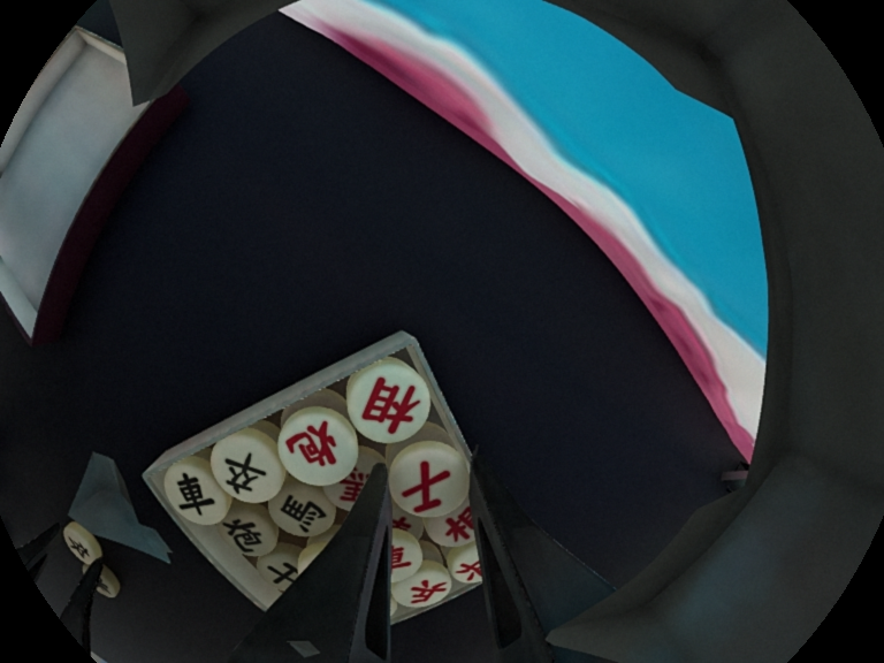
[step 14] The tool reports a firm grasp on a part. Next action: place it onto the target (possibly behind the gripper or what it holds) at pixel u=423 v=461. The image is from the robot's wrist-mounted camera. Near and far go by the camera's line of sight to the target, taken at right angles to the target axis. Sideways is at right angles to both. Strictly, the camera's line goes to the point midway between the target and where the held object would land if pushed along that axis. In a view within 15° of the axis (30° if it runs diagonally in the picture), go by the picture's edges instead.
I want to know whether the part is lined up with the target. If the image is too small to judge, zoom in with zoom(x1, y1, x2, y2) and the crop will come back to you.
zoom(370, 400, 530, 560)
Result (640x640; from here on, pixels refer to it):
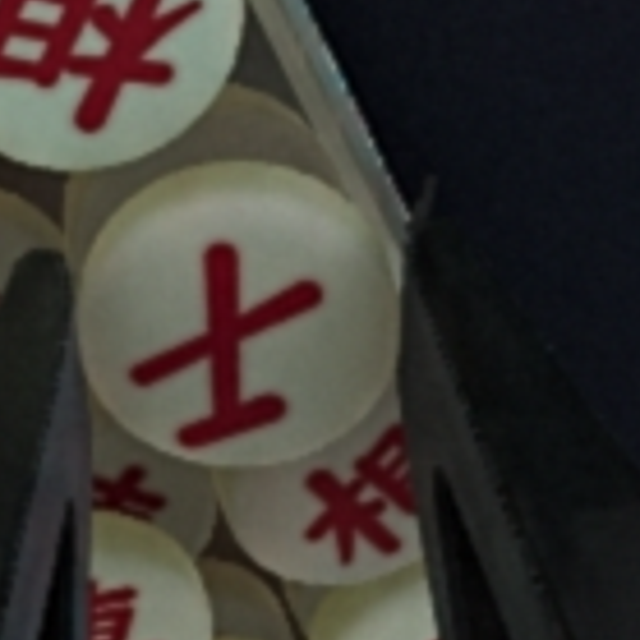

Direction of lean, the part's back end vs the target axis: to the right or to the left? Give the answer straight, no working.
left

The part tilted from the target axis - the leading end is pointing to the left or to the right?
right

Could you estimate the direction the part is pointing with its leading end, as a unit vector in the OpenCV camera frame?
[-0.06, -0.04, 1.00]

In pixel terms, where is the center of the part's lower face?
(237, 293)

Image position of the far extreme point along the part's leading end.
(295, 409)

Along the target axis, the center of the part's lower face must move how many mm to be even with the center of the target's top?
9 mm

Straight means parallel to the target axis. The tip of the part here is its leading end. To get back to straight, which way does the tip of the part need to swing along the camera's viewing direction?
Toward the camera

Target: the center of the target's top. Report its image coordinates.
(217, 242)

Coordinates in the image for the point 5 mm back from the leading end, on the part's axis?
(238, 320)

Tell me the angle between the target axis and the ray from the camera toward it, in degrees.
30.6°

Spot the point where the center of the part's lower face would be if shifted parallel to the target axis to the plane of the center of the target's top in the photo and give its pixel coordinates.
(213, 248)
